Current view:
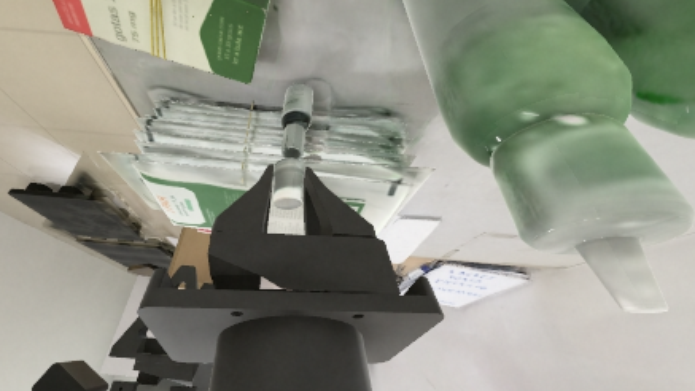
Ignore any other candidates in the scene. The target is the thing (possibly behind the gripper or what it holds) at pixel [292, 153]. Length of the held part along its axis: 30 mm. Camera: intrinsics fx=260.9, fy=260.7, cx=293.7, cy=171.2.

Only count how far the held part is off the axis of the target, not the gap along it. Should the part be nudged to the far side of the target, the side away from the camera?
Yes

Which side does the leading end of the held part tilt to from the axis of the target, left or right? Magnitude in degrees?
left, 2.0°

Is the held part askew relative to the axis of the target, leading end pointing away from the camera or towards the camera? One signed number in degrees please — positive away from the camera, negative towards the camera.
-0.1

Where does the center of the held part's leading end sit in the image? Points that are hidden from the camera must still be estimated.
[289, 166]

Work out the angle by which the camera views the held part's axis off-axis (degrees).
55.2°

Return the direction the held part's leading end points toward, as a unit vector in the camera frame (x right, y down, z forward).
[0.04, -0.83, 0.55]

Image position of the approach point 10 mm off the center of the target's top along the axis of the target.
[290, 164]

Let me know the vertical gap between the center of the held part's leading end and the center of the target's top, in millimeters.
18.6 mm

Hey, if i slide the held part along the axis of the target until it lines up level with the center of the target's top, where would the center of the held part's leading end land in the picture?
[292, 145]

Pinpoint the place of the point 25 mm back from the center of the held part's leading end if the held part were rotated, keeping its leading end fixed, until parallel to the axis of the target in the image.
[286, 197]
